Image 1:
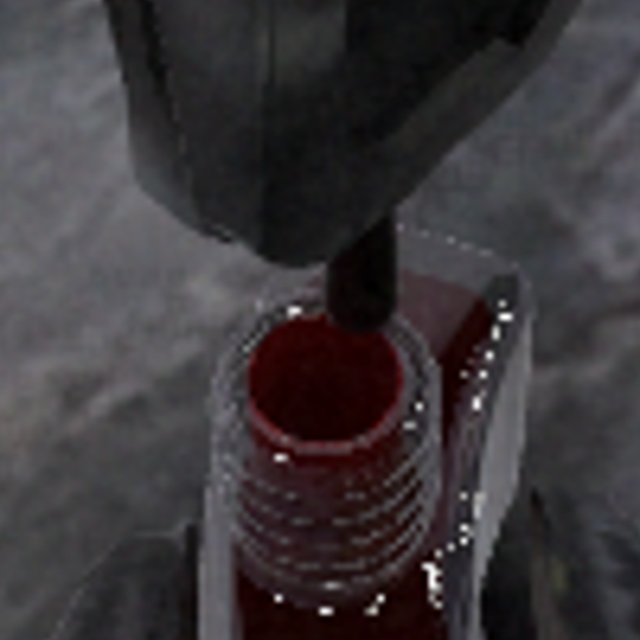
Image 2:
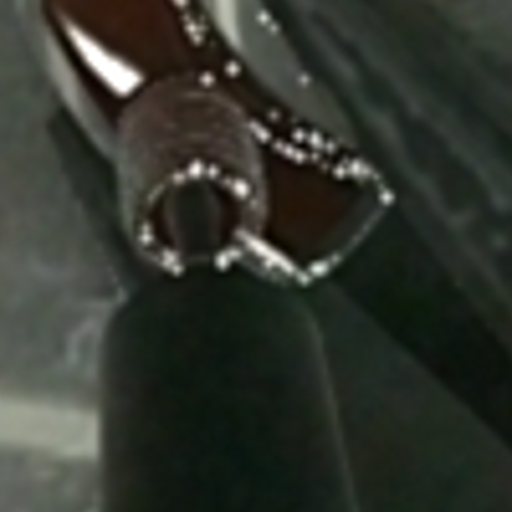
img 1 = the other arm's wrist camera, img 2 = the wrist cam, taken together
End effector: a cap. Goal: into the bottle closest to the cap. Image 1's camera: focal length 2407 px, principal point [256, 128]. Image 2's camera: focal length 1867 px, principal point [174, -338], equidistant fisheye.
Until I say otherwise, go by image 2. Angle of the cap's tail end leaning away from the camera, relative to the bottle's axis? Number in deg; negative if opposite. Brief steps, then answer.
If it were straight, the cap would be seen about 31° from end-on
It's seen about 27° from end-on
Its tail end leans 31 - 27 = 4° closer to the camera, so its leading end points farther from the camera
Final answer: -4
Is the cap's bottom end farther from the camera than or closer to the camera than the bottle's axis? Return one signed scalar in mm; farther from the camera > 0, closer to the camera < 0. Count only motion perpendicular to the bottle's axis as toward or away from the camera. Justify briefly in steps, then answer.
Image 2: leading end at [190, 197], bottle at [194, 218]
Image 1: leading end at [359, 311], bottle at [324, 376]
Let g be the gap along the axis, d the offset away from image 2's camera, and s the offset to the right in image 2
s ≈ -0.2 mm
In image 2 it looks -1.8 mm out along the axis: 0.52 g + 0.85 d = -1.8
In image 1 it looks 3.0 mm out along the axis: 0.52 g - 0.6 d - 0.61 s = 3.0
Solving: g = 1.8 mm, d = -3.2 mm
Final answer: -3.2
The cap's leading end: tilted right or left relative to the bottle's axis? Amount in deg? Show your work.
Leading end at [190, 197]
30 mm back along its center line: [211, 399]
If it were straight, that would be at [201, 428]
The difference has a component of 11.9 px right
At about 15.44 px/mm, that's 11.9 / 15.44 = 0.8 mm
Its tail end leans asin(0.8 / 30) = 2° that way, so its leading end points left
Final answer: 2 degrees left
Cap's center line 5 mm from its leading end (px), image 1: [362, 253]
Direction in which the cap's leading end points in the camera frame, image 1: [0.01, 0.63, 0.78]
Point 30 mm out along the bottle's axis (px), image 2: [205, 448]
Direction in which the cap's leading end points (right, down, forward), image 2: [-0.04, -0.18, 0.98]
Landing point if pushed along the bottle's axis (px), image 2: [190, 185]
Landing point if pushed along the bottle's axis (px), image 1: [361, 331]
